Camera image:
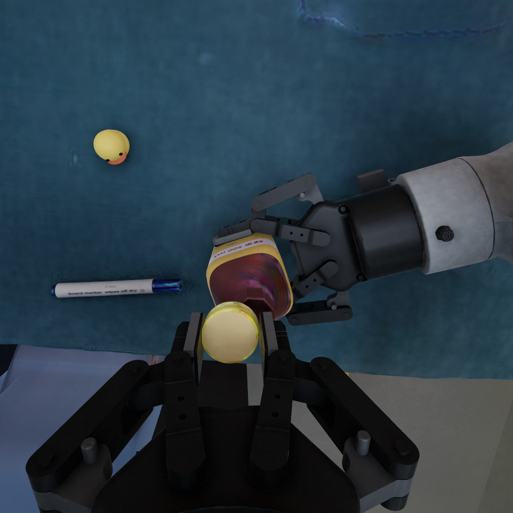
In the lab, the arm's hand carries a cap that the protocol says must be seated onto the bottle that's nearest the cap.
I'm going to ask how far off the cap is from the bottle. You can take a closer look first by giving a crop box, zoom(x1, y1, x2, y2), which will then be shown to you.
zoom(150, 250, 290, 390)
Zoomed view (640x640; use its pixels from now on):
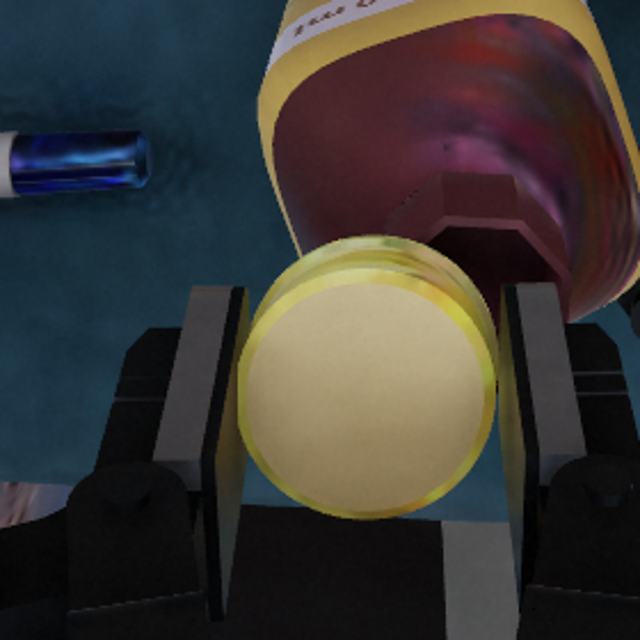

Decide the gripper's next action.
Swing the cap's rear end 12.3° further from the camera, pivoting on its leading end. Move the cap 14 mm to the right and 3 mm nearer to the camera. Then slide it straight on.

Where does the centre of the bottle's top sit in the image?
(476, 307)

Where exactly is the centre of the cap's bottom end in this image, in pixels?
(373, 356)

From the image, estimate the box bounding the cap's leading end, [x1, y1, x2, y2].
[247, 234, 497, 479]

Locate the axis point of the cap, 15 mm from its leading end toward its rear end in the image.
(370, 382)

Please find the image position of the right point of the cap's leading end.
(497, 351)

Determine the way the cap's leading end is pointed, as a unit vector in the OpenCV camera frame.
[-0.05, -0.02, 1.00]

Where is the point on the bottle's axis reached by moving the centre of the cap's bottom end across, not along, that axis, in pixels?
(479, 334)

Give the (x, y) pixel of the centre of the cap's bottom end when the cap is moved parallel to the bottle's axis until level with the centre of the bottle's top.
(374, 328)

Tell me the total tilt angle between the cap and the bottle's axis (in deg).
12.3
